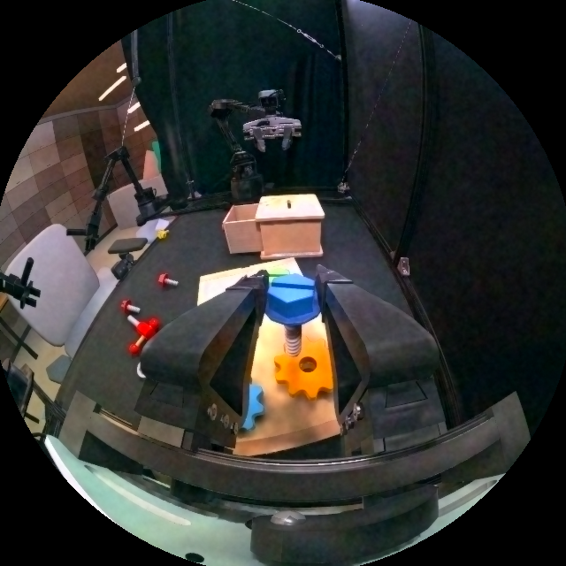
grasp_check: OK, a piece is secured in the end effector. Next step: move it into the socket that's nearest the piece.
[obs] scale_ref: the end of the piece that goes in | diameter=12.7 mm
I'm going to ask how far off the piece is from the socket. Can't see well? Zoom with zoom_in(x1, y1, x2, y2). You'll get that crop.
zoom_in(230, 300, 330, 400)
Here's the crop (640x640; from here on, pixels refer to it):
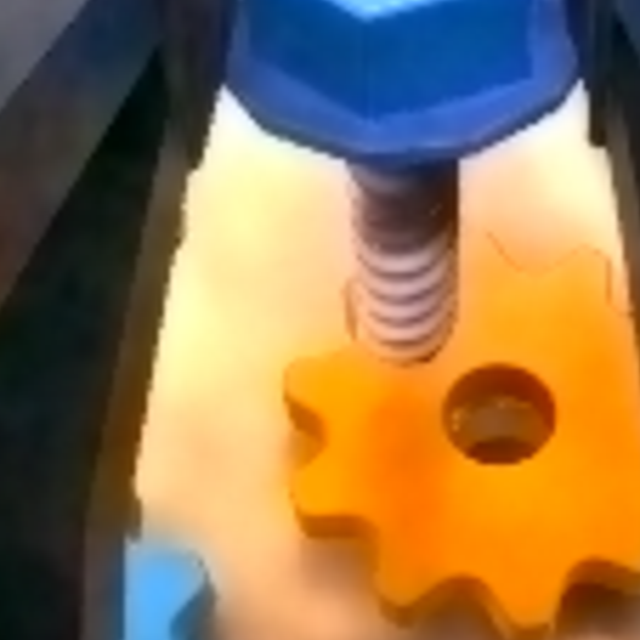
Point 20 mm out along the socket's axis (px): (507, 339)
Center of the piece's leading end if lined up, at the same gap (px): (503, 375)
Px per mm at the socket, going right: 8.4
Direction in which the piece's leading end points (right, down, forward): [0.05, 0.82, 0.57]

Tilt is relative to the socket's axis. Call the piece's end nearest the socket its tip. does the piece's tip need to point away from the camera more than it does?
yes

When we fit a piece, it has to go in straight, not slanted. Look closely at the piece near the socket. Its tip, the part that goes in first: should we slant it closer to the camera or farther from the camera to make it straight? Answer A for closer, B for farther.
B
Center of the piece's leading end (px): (407, 327)
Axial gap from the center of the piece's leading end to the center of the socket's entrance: 0.0110 m
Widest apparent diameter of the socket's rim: 113 px
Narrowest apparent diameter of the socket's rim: 100 px

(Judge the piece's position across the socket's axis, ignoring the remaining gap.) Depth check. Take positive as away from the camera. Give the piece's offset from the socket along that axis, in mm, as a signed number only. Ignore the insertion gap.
+5.9

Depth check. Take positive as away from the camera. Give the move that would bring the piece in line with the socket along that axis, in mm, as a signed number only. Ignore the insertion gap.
-5.9

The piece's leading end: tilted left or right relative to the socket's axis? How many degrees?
0°
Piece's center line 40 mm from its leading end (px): (400, 75)
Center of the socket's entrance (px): (499, 414)
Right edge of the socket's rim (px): (556, 414)
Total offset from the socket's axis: 0.0126 m
